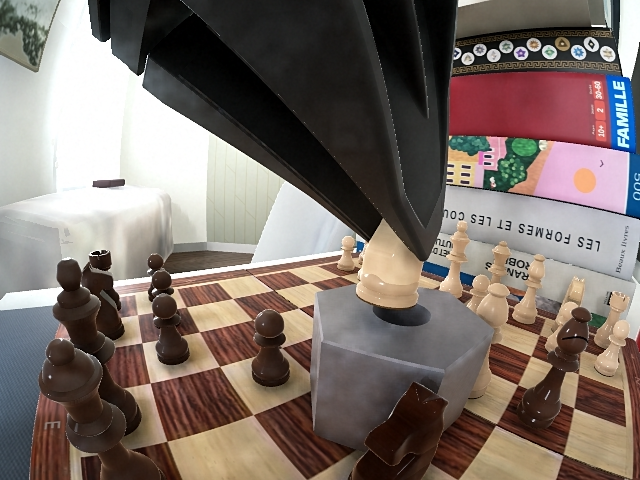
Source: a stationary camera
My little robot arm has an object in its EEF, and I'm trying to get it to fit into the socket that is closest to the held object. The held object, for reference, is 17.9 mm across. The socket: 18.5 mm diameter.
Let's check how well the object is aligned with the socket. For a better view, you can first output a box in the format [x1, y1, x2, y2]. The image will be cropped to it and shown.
[290, 220, 460, 390]
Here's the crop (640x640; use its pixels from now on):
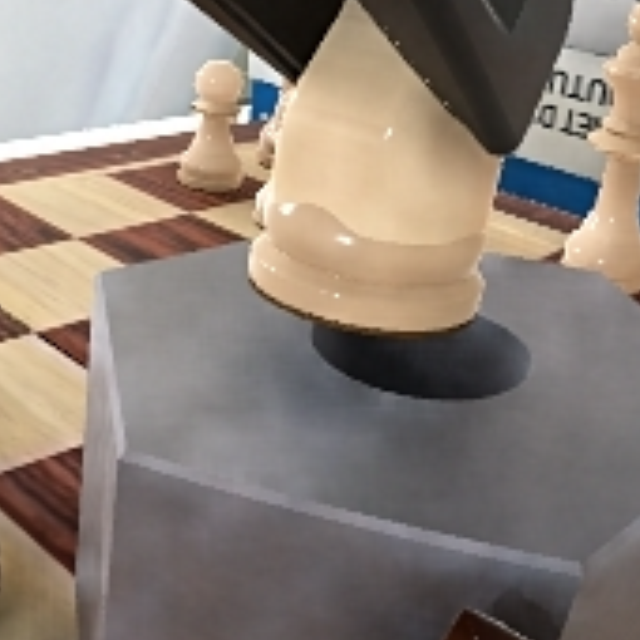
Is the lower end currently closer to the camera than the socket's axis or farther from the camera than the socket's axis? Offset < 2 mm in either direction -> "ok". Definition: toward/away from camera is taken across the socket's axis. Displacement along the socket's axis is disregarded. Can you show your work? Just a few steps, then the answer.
Lower end at [362, 292], socket at [422, 345]
Gap along the axis ≈ 5.9 mm
Pushed straight in, it lands at [351, 361]
Its miss has a component of 26.8 px closer to the camera
Scale that way ≈ 5.44 px/mm
Offset = 26.8 / 5.44 = 4.9 mm
=> Closer
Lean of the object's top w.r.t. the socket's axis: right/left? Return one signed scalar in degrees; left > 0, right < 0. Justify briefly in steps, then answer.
Lower end at [362, 292]
10 mm back along its center line: [386, 165]
If it were straight, that would be at [380, 167]
The difference has a component of 4.7 px right
At about 13.47 px/mm, that's 4.7 / 13.47 = 0.3 mm
Its top leans asin(0.3 / 10) = 2° that way, so its lower end points left
=> -2
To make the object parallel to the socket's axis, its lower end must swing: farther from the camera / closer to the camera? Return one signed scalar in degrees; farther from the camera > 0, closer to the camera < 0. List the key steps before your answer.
Lower end at [362, 292]
10 mm back along its center line: [386, 165]
If it were straight, that would be at [380, 167]
The difference has a component of 3.0 px farther from the camera
At about 3.75 px/mm, that's 3.0 / 3.75 = 0.8 mm
Its top leans asin(0.8 / 10) = 5° that way, so its lower end points closer to the camera
=> 5
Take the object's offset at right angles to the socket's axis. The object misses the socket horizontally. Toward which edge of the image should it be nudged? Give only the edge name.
right
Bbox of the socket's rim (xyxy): [310, 299, 532, 400]
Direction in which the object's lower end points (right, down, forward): [-0.12, 0.98, 0.15]
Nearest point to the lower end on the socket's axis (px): [434, 279]
